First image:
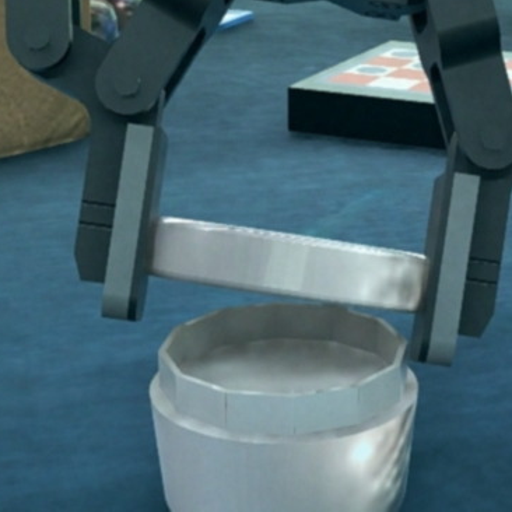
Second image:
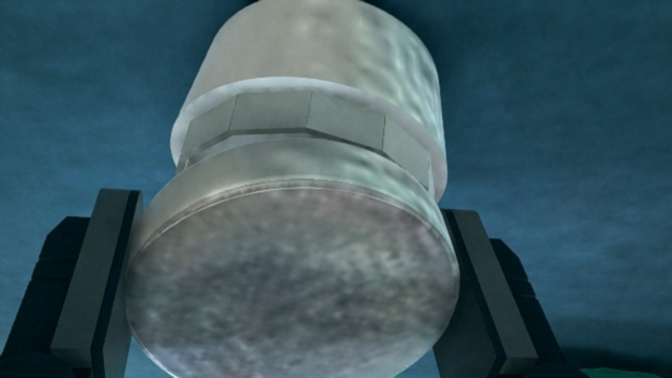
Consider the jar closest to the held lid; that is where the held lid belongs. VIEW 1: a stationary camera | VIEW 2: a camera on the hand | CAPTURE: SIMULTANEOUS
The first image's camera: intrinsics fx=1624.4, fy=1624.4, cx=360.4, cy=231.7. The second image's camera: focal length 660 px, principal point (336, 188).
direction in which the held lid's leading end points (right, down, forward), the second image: [-0.09, -0.63, 0.77]
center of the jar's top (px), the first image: (284, 345)
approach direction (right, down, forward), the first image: [0.00, 0.95, 0.31]
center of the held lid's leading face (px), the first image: (282, 293)
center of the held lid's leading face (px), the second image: (292, 262)
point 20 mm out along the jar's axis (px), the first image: (282, 252)
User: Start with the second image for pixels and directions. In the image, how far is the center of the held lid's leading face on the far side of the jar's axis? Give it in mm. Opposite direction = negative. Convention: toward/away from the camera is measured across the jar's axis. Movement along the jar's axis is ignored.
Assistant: 0
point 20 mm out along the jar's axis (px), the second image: (285, 306)
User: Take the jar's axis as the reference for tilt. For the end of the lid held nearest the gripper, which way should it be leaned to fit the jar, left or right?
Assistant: left
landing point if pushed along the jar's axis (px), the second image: (301, 209)
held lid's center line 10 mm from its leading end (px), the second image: (295, 304)
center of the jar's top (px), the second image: (302, 209)
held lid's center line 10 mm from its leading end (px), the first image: (290, 243)
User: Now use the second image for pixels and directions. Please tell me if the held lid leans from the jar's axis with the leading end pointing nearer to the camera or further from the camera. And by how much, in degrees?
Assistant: 19 degrees further
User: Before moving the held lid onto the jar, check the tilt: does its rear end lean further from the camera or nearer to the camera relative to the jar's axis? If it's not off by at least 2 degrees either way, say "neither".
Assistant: nearer
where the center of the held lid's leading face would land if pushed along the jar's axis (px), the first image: (283, 346)
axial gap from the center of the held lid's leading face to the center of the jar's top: 11 mm
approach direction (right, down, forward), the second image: [0.11, -0.83, 0.54]
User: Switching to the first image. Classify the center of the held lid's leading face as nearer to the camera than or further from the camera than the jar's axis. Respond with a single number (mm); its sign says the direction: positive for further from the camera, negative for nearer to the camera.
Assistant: 0
